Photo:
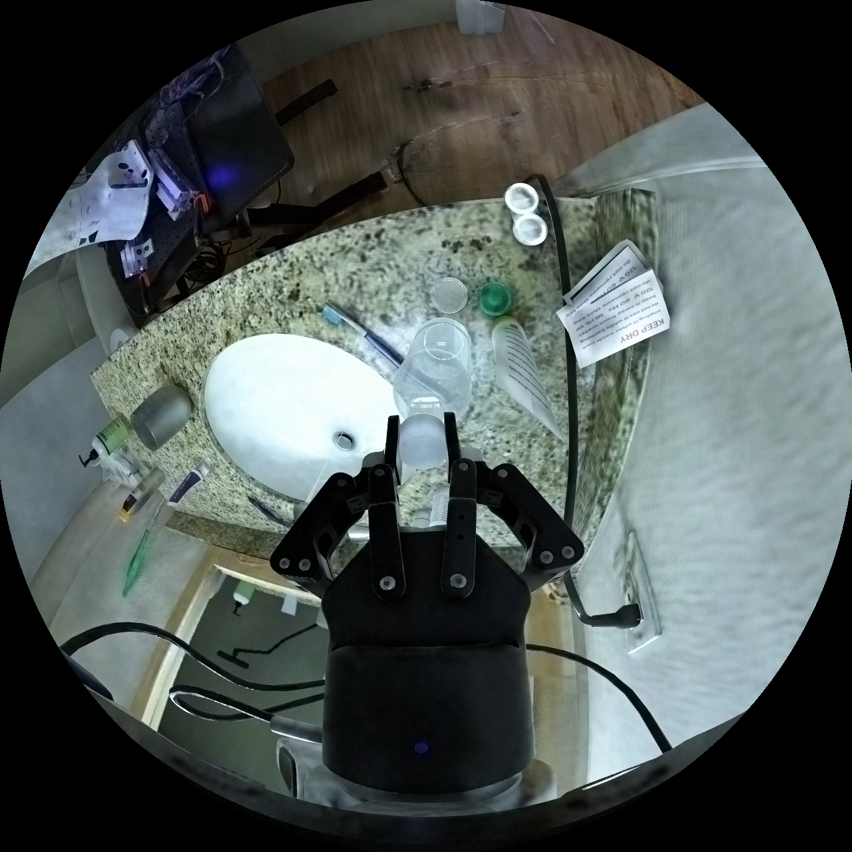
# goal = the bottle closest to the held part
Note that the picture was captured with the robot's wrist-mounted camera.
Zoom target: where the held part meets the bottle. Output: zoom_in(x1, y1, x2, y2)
zoom_in(360, 370, 460, 470)
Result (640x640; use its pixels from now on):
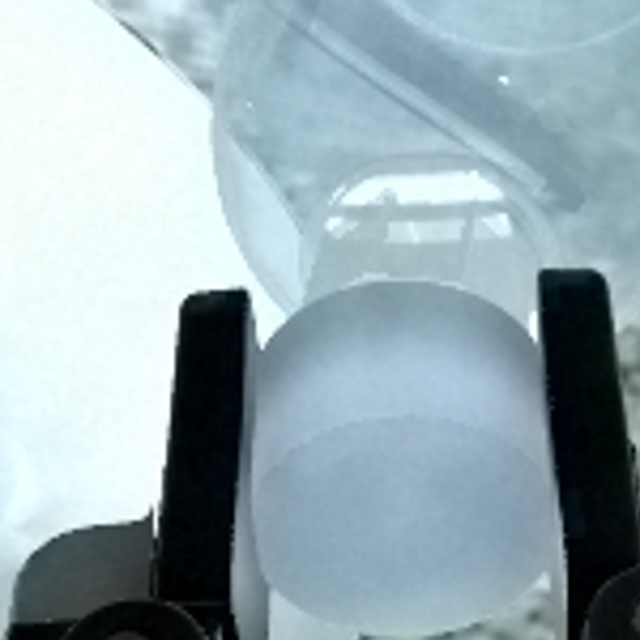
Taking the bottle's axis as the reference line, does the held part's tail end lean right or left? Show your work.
Leading end at [400, 399]
10 mm back along its center line: [401, 470]
If it were straight, that would be at [383, 464]
The difference has a component of 19.2 px right
At about 10.97 px/mm, that's 19.2 / 10.97 = 1.8 mm
Its tail end leans asin(1.8 / 10) = 10° that way, so its leading end points left
So: right
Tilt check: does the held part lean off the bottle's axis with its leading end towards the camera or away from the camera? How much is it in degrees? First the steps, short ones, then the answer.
If it were straight, the held part would be seen about 38° from end-on
It's seen about 41° from end-on
Its tail end leans 41 - 38 = 3° away from the camera, so its leading end points towards the camera
So: 3° towards
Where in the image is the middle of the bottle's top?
[406, 373]
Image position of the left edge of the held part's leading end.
[249, 379]
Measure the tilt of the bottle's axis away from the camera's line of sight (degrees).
37
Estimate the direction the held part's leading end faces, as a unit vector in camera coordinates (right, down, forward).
[-0.03, -0.64, 0.77]
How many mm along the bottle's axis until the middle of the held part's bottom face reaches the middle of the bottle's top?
4.3 mm
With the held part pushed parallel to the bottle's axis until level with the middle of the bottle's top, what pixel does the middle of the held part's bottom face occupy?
[406, 372]
